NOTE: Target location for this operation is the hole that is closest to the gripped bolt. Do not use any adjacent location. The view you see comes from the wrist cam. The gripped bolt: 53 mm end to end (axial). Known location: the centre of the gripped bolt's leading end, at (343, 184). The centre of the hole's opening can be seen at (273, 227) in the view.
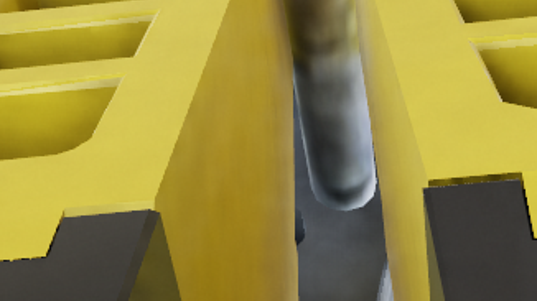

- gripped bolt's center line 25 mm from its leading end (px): (320, 15)
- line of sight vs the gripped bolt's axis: 33.7°
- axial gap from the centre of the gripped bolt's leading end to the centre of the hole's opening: 9.4 mm
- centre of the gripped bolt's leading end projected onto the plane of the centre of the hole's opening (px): (349, 236)
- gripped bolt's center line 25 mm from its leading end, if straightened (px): (325, 14)
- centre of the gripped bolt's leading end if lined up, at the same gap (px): (263, 175)
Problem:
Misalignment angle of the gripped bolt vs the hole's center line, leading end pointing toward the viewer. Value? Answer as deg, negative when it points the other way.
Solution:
0.0
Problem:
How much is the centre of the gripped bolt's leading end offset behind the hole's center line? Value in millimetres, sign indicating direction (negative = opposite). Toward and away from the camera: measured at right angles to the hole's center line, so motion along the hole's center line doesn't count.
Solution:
-2.4
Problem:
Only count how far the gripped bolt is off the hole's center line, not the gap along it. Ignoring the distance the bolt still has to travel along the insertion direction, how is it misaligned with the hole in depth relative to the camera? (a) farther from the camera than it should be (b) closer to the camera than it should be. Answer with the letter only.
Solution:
b
